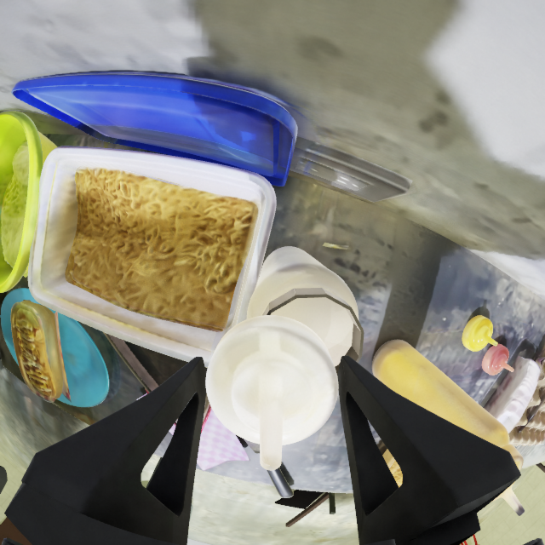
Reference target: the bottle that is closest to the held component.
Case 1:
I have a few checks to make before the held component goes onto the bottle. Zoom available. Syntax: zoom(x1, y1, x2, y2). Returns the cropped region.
zoom(140, 215, 470, 545)
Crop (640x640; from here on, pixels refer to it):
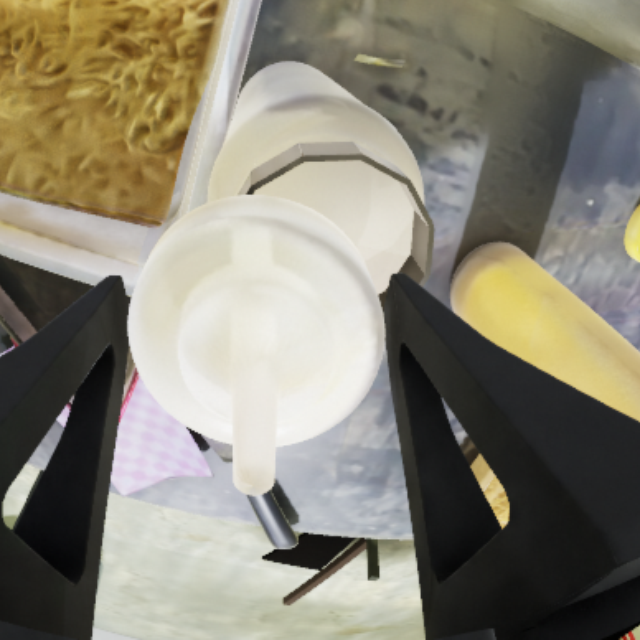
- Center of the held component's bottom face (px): (256, 312)
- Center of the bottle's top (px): (331, 257)
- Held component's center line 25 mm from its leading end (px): (255, 373)
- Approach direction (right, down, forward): [0.01, -0.15, 0.99]
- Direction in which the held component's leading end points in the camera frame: [0.01, -0.10, 0.99]
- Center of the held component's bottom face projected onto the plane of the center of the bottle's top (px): (256, 302)
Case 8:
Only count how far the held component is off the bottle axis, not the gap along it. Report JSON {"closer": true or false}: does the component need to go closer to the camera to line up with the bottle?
{"closer": true}
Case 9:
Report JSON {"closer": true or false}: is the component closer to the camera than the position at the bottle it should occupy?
{"closer": false}
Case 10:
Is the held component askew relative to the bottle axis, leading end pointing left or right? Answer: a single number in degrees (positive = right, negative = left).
0
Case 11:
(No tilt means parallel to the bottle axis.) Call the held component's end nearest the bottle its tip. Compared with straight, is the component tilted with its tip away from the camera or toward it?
It's tilted with its tip away from the camera.
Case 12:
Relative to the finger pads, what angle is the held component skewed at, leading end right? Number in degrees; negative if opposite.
0
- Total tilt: 3°
